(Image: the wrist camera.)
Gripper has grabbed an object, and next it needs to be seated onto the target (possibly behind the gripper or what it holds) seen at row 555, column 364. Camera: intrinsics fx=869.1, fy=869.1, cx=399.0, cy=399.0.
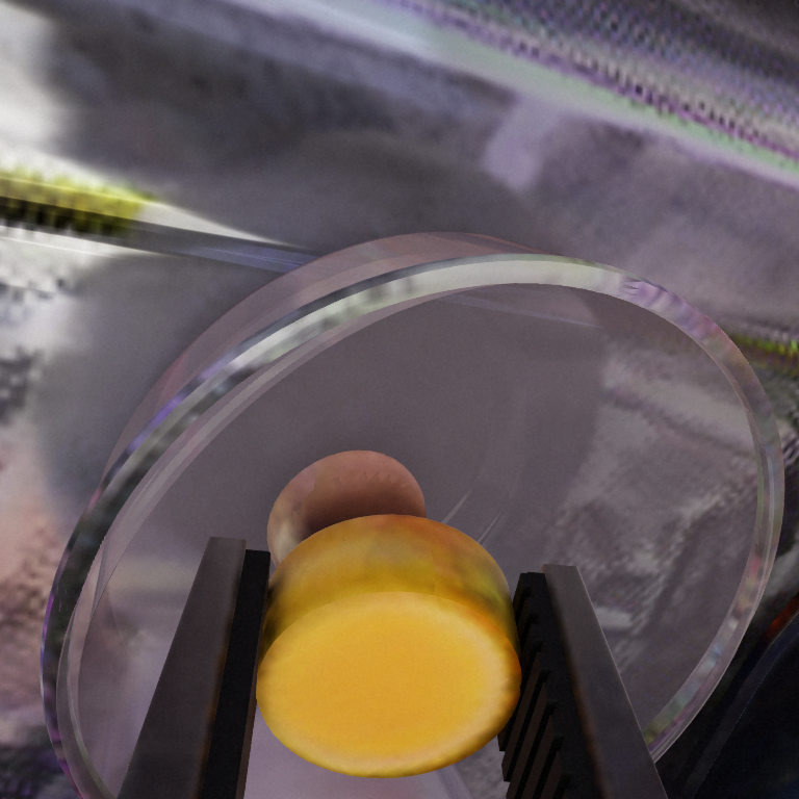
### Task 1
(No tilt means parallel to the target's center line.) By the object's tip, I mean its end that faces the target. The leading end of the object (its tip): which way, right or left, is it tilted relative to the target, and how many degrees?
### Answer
Right, 17°
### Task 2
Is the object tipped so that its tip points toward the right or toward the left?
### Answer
Its tip points toward the right.
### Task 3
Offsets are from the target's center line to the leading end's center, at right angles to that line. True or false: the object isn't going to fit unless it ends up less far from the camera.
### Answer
False
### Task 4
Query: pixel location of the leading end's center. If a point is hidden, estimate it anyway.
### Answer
(386, 608)
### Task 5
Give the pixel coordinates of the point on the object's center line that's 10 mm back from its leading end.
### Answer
(386, 664)
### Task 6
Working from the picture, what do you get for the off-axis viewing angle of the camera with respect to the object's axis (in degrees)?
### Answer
42 deg
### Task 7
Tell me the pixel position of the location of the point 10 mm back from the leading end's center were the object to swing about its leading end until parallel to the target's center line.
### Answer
(412, 660)
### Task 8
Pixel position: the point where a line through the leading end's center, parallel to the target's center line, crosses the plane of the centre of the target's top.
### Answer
(360, 554)
